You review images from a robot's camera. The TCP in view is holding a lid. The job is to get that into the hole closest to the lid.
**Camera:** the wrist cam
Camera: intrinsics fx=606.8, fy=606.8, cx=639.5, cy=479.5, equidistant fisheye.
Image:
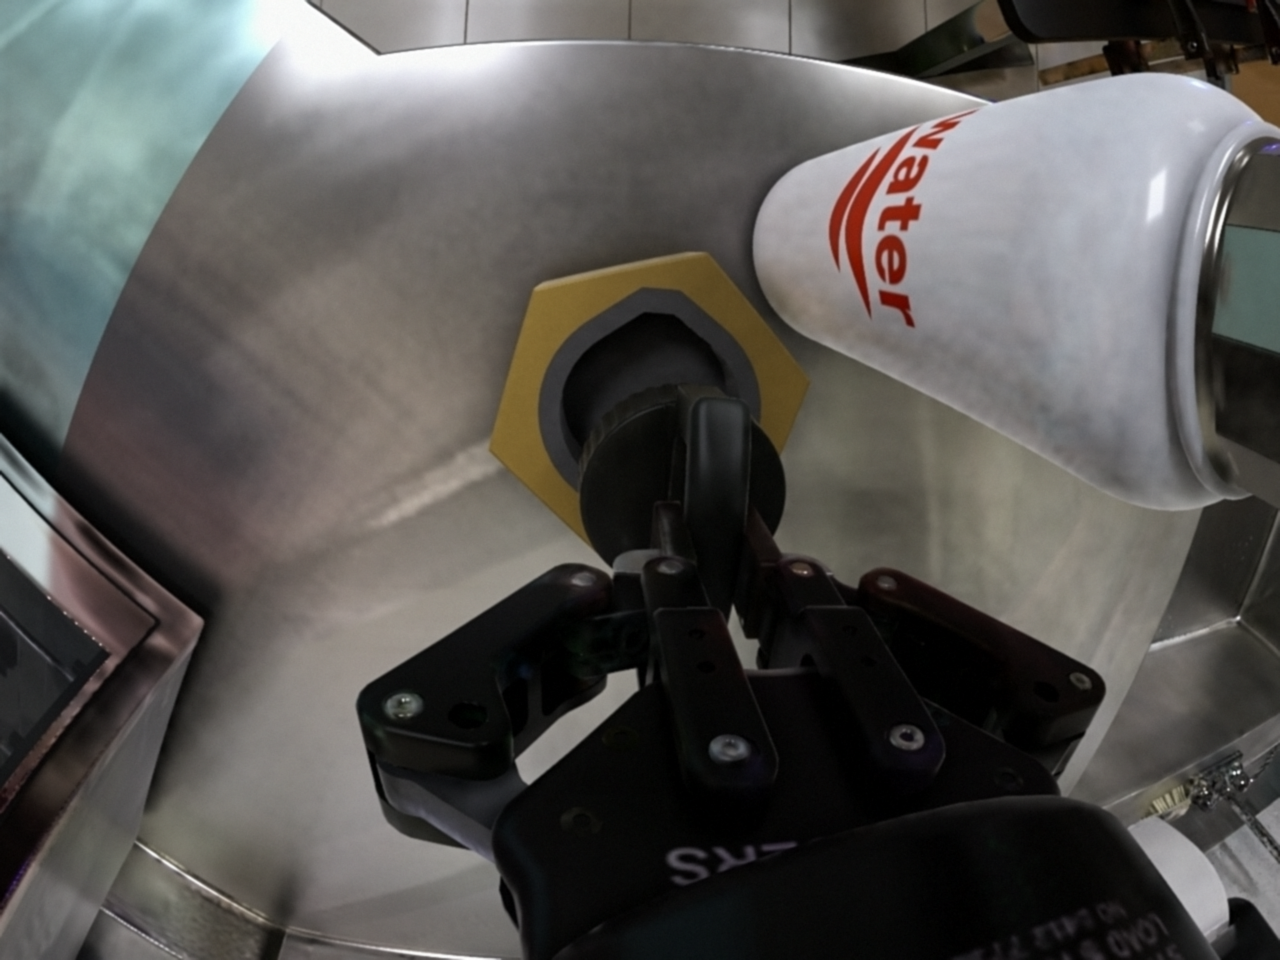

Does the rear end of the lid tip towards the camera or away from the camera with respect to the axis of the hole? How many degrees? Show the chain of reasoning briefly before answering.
If it were straight, the lid would be seen about 23° from end-on
It's seen about 23° from end-on
Its rear end leans 23 - 23 = 0°
Answer: 0°

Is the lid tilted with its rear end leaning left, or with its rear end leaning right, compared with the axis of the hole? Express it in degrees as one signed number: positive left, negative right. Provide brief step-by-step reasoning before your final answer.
Leading end at (676, 478)
50 mm back along its center line: (701, 544)
If it were straight, that would be at (699, 544)
The difference has a component of 1.1 px right
At about 3.6 px/mm, that's 1.1 / 3.6 = 0.3 mm
Its rear end leans asin(0.3 / 50) = 0° that way
Answer: 0

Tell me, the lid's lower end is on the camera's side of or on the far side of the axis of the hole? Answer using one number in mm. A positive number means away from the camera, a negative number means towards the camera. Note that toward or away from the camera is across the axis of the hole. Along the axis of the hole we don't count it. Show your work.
Leading end at (676, 478), hole at (651, 414)
Gap along the axis ≈ 27.2 mm
Pushed straight in, it lands at (666, 453)
Its miss has a component of 41.9 px away from the camera
Scale that way ≈ 2.44 px/mm
Offset = 41.9 / 2.44 = 17.2 mm
Answer: 17.2

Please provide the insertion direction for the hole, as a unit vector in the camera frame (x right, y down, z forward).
[-0.08, -0.37, 0.93]

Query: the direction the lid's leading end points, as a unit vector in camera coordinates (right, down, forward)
[-0.09, -0.37, 0.93]

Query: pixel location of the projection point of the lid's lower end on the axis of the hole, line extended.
(658, 435)

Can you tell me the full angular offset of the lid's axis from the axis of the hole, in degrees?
0°
